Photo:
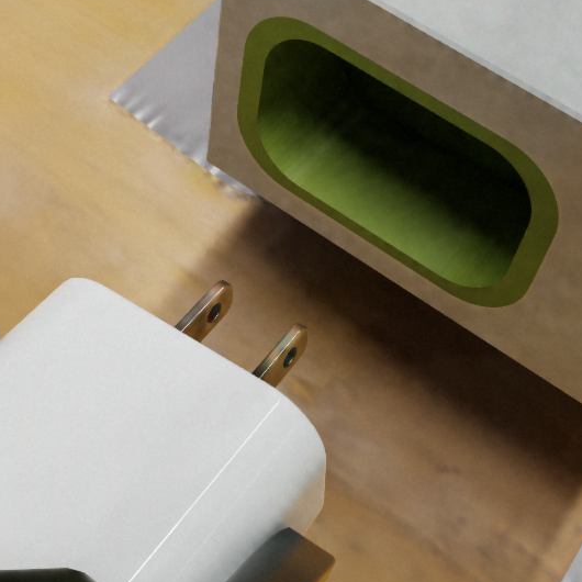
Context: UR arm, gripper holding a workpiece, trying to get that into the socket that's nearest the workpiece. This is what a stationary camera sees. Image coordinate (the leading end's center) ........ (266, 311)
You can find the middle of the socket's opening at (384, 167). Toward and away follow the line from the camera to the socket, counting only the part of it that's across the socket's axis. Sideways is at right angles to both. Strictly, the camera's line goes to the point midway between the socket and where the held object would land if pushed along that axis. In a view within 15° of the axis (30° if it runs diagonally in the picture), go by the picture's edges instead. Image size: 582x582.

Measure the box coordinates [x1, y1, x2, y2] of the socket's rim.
[258, 40, 531, 287]

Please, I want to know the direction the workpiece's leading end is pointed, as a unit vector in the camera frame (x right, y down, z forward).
[0.52, -0.55, 0.65]

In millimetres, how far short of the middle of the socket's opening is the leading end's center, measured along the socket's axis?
28.5 mm

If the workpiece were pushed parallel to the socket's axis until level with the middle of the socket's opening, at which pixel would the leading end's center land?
(376, 187)

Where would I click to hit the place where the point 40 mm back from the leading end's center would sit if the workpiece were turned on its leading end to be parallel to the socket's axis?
(56, 545)

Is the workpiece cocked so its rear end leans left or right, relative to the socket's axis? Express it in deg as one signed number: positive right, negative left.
0

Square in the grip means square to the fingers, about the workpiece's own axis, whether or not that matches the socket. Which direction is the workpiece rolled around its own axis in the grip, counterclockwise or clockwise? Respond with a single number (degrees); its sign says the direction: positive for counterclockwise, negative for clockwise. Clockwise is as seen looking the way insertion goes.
9

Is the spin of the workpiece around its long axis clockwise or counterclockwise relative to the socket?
counterclockwise

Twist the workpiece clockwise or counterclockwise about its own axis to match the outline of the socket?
clockwise

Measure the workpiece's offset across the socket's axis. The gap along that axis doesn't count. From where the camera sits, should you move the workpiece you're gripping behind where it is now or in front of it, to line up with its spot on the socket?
In front
